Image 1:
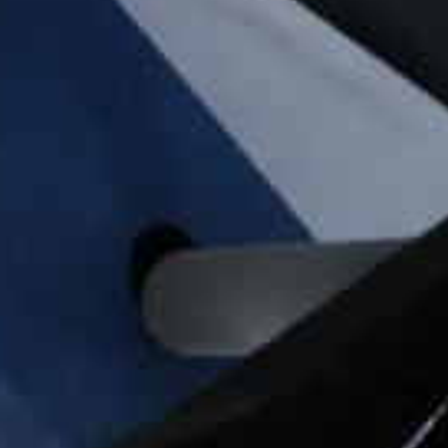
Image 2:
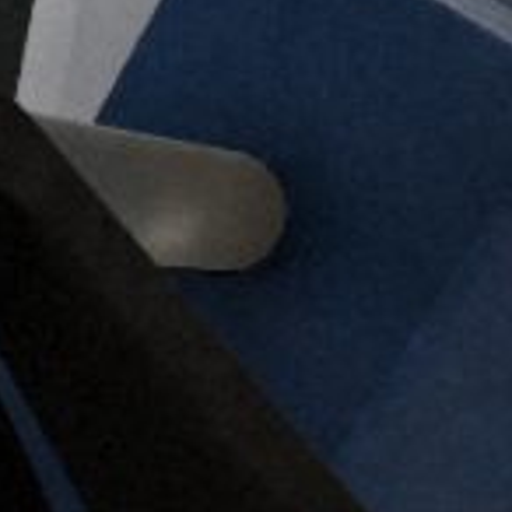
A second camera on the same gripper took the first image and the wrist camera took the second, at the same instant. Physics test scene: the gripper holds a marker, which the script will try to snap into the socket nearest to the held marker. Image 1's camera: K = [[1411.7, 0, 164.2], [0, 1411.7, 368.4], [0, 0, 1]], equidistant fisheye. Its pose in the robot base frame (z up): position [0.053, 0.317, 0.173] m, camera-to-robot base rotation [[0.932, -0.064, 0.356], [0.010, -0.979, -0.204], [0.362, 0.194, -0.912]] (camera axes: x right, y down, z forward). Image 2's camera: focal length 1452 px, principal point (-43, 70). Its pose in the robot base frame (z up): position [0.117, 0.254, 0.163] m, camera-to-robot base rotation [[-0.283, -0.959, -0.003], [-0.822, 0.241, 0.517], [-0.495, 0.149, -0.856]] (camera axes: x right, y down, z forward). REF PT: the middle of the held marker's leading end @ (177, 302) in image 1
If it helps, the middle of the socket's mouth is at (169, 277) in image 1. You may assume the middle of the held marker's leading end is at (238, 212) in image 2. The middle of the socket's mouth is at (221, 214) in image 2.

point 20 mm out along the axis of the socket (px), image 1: (346, 237)
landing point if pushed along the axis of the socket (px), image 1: (171, 303)

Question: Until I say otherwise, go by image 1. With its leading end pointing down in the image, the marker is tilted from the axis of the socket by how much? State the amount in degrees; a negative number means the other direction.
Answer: -6.8

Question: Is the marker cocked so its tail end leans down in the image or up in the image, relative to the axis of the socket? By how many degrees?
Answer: down, 6.8°

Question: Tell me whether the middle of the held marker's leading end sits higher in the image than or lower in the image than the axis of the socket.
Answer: lower

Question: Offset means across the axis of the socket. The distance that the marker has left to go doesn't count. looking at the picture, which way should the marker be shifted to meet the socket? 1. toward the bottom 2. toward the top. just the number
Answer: 2

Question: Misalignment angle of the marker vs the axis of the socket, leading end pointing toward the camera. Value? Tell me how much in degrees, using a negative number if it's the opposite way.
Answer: -6.9

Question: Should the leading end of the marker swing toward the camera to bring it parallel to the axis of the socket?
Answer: yes
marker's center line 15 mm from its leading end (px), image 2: (125, 196)
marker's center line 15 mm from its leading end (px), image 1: (297, 299)
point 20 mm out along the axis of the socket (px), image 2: (37, 171)
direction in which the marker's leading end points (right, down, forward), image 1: [-0.65, -0.02, 0.76]
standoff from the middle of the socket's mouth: 0.8 mm
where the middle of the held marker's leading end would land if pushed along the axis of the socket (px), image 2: (245, 213)

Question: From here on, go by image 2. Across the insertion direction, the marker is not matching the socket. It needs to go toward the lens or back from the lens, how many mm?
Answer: Back from the lens, 2.3 mm.

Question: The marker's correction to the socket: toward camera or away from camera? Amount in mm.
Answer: Away from camera, 2.3 mm.
